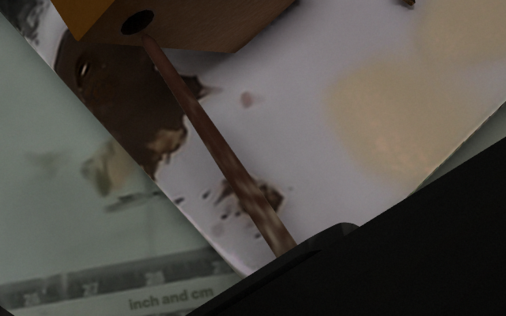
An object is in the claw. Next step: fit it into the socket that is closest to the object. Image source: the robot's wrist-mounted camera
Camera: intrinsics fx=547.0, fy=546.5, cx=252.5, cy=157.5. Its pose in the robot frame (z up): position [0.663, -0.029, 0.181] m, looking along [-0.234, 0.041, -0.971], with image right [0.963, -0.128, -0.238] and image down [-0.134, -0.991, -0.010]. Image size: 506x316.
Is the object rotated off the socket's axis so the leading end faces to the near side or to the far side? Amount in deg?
4° to the near side
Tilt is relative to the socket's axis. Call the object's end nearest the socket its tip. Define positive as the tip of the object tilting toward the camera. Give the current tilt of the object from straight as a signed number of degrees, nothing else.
4
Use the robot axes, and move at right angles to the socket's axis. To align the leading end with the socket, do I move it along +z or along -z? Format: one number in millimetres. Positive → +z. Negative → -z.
6
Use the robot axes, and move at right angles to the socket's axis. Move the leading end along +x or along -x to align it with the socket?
+x
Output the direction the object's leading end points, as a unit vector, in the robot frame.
[-0.44, 0.90, 0.07]
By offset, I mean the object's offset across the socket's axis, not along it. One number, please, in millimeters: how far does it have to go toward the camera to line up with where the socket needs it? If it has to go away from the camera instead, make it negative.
+6 mm
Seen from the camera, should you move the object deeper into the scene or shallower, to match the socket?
Shallower
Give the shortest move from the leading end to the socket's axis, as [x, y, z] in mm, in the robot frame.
[1.6, 0.8, 5.7]
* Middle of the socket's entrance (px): [137, 22]
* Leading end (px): [144, 35]
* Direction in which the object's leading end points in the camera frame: [-0.55, -0.83, 0.07]
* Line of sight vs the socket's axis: 64°
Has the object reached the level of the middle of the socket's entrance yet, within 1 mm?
Yes
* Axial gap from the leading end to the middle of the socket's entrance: 1 mm
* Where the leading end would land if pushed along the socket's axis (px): [142, 33]
